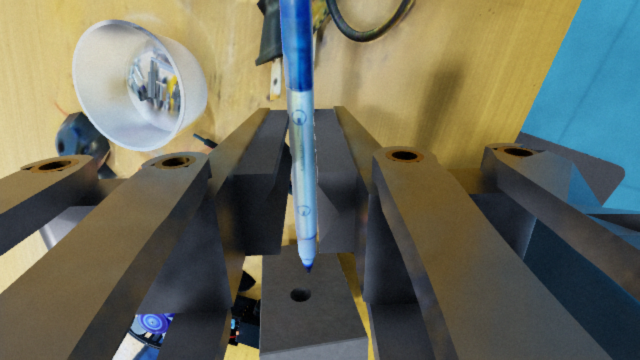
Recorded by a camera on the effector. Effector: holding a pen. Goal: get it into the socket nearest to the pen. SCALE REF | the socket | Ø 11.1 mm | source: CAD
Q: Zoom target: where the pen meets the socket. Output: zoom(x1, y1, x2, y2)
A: zoom(250, 180, 380, 310)
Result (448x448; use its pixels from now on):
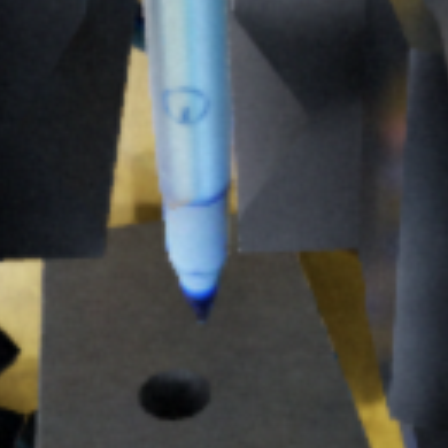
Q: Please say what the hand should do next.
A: Tilt the pen's tail end 14 deg away from the camera, pivoting on its leading end. Move the pen 4.8 mm left and 0.8 mm towards the camera. Then guide it straight in.
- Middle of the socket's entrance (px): [175, 393]
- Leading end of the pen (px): [202, 322]
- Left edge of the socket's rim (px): [138, 396]
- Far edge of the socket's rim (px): [174, 369]
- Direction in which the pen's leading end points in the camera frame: [0.01, 0.84, 0.55]
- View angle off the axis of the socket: 50 deg
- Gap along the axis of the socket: 12.0 mm
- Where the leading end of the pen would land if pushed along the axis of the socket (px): [206, 387]
